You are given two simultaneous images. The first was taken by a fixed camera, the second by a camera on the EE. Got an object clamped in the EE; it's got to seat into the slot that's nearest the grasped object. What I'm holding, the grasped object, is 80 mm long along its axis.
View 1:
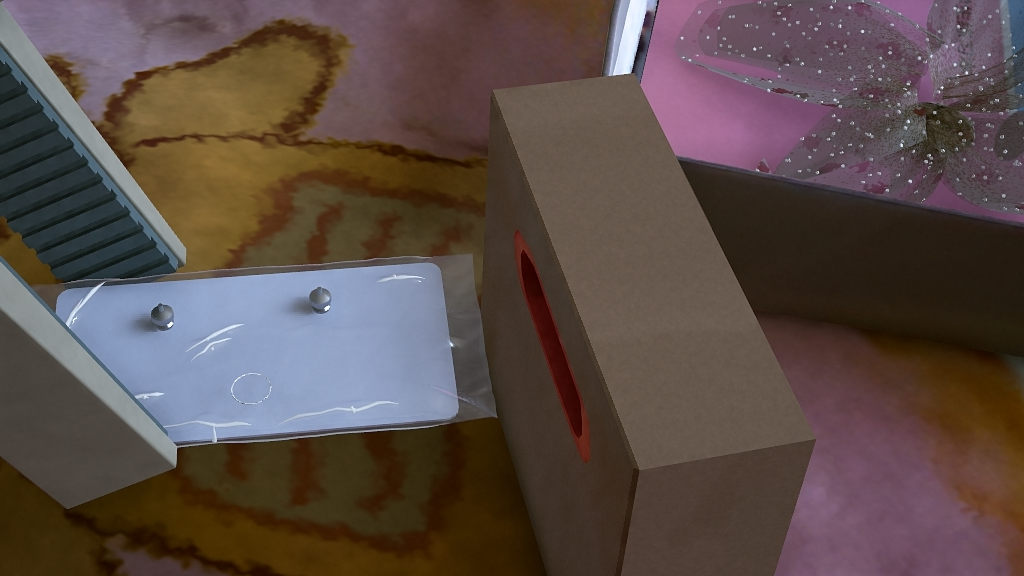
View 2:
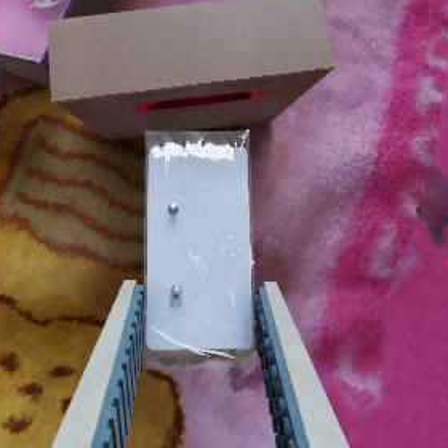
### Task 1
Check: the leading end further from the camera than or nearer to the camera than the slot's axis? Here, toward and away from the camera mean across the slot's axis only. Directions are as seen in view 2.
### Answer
nearer
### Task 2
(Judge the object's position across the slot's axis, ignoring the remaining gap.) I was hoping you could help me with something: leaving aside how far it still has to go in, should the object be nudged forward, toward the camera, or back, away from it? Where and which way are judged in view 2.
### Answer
back
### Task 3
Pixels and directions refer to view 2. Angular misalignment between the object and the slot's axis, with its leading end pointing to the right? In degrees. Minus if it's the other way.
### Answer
+7
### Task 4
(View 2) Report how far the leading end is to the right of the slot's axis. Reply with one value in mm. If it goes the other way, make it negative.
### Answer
-2.1
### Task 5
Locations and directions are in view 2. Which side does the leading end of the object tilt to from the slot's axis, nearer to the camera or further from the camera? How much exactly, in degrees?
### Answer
nearer, 1°
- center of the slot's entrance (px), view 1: (549, 338)
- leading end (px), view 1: (485, 332)
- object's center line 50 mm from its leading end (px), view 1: (195, 354)
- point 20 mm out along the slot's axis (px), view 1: (438, 355)
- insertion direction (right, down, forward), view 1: [0.97, -0.14, 0.20]
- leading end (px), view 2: (197, 130)
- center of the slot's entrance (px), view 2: (199, 101)
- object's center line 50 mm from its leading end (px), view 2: (198, 273)
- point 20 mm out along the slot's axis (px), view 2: (206, 153)
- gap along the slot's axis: 11.3 mm
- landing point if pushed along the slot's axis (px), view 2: (193, 100)
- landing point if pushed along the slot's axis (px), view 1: (547, 323)
